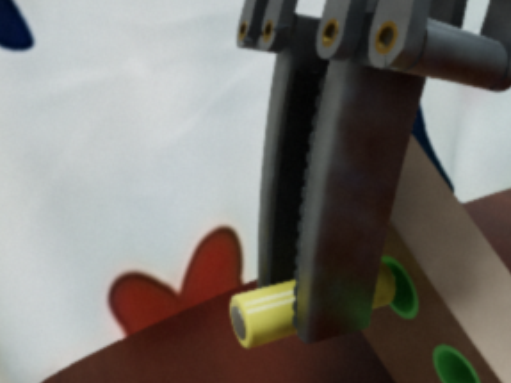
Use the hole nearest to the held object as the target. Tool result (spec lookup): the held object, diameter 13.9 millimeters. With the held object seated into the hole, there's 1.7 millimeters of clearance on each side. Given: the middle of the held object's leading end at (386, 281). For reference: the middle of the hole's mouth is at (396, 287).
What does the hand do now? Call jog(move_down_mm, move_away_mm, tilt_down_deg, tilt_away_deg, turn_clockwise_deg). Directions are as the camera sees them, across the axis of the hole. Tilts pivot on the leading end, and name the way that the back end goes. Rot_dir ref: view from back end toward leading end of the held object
jog(3.3, -0.8, 9, 9, 0)
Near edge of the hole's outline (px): (408, 281)
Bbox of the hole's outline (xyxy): [380, 261, 414, 313]
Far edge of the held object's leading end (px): (375, 286)
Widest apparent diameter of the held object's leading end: 42 px
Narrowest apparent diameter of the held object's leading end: 24 px
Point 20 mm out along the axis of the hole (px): (343, 315)
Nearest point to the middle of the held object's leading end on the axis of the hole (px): (392, 290)
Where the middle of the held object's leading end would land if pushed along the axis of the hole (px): (390, 278)
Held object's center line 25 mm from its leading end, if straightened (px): (319, 315)
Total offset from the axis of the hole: 3.4 mm
